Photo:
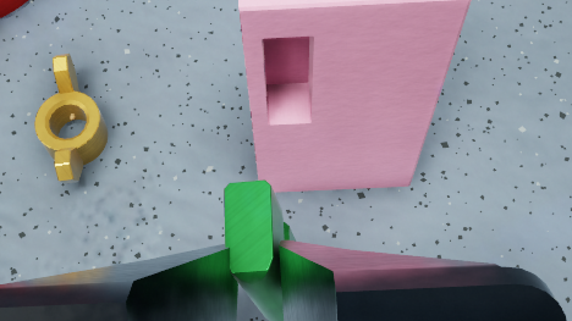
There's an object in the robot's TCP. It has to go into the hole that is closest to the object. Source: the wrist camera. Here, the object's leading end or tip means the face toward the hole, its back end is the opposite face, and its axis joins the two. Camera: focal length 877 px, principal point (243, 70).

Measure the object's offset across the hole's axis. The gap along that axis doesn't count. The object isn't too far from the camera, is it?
No, it isn't.
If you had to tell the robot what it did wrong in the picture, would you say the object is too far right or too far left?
I'd say it's too far left.
